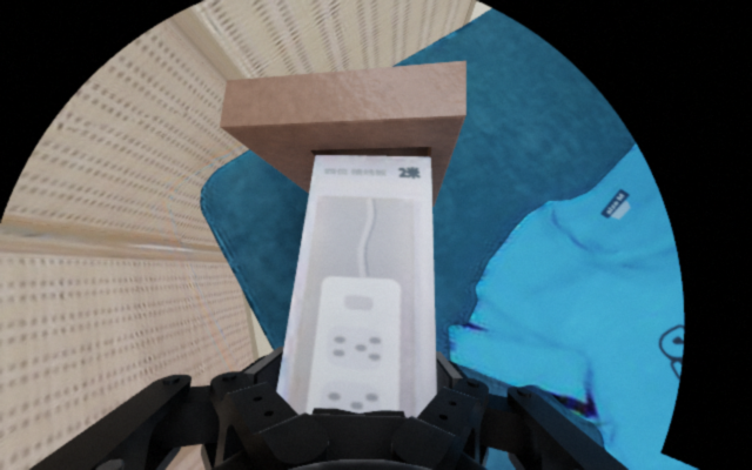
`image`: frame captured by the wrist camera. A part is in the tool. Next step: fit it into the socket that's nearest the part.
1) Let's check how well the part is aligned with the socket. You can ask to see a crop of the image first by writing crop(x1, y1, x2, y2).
crop(210, 30, 650, 470)
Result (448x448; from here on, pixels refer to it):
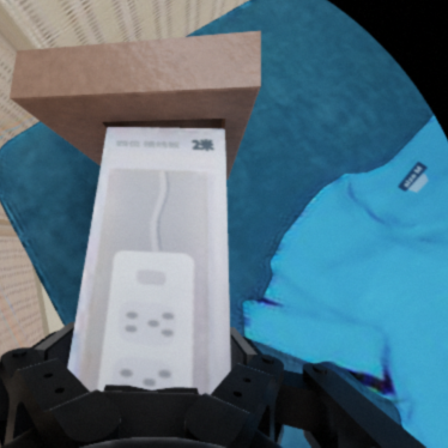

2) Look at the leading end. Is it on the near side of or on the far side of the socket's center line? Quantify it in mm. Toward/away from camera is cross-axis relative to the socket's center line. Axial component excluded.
Can't tell exactly from this view: somewhere between 9 mm to the near side and 1 mm to the far side. A closer look or another angle would help.

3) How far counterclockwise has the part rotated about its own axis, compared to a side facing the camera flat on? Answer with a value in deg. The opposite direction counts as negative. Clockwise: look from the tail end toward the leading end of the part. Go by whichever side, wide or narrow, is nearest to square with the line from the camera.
+5.3

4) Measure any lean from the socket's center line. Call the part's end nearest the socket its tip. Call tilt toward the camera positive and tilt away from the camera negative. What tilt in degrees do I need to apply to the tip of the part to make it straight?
+10.5°

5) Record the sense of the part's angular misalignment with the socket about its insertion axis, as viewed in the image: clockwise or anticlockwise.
clockwise

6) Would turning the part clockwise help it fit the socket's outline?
No.
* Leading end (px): (167, 152)
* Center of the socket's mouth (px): (168, 142)
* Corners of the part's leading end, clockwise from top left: (106, 125), (225, 127), (212, 173), (127, 170)
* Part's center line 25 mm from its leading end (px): (165, 182)
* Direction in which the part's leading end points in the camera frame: [0.06, -0.95, 0.32]
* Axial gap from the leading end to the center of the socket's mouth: 9 mm
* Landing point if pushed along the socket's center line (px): (168, 141)
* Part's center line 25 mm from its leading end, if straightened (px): (165, 184)
